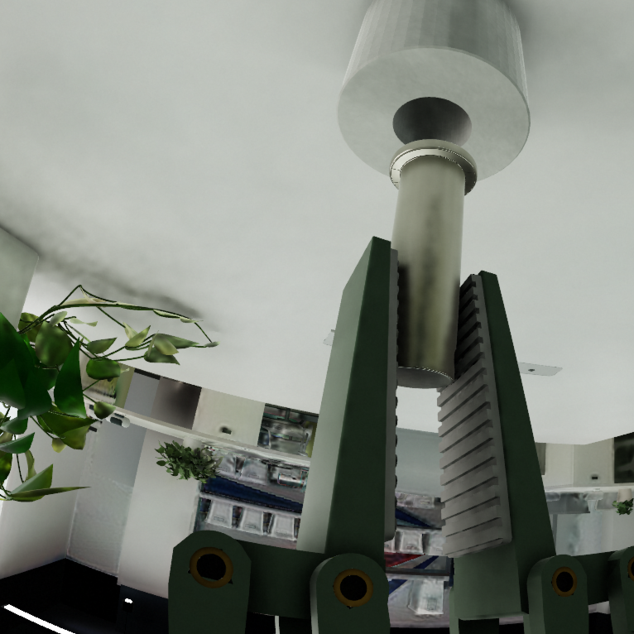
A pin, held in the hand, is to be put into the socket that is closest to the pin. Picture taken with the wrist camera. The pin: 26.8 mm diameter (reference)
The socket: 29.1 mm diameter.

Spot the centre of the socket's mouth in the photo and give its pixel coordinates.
(432, 127)
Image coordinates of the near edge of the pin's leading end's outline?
(436, 138)
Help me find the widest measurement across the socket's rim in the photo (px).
79
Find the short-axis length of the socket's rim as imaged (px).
56
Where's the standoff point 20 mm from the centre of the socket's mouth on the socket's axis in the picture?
(427, 168)
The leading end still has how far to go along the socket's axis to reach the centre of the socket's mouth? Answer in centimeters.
2.97 cm
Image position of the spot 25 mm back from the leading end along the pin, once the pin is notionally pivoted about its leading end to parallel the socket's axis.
(427, 237)
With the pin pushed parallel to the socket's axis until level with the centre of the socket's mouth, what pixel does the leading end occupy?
(439, 104)
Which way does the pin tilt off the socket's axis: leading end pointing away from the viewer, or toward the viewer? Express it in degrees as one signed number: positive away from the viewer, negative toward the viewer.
0
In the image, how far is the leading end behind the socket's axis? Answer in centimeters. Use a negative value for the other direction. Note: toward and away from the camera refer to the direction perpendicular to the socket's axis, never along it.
-1.13
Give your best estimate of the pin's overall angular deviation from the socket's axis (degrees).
0
